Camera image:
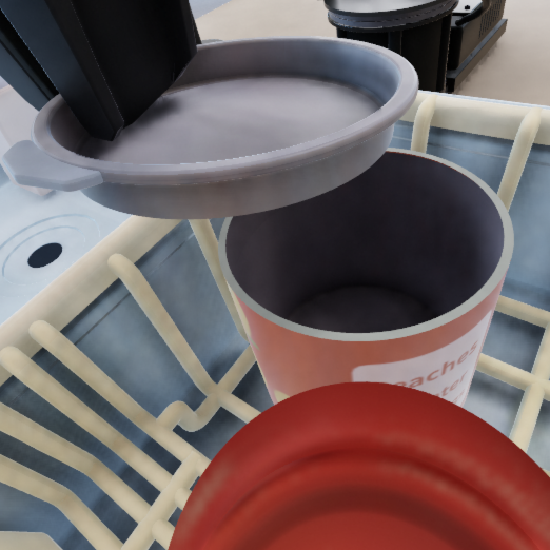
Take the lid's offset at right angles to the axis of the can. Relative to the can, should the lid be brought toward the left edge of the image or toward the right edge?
It should be brought toward the right edge.
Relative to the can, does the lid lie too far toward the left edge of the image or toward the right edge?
It lies too far toward the left edge.
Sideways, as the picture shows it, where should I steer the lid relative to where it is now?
Further right
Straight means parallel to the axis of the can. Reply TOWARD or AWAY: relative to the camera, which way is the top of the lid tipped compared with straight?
AWAY
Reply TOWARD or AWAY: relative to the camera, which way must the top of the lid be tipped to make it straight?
TOWARD
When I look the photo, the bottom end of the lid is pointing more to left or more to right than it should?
left
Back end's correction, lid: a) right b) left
b
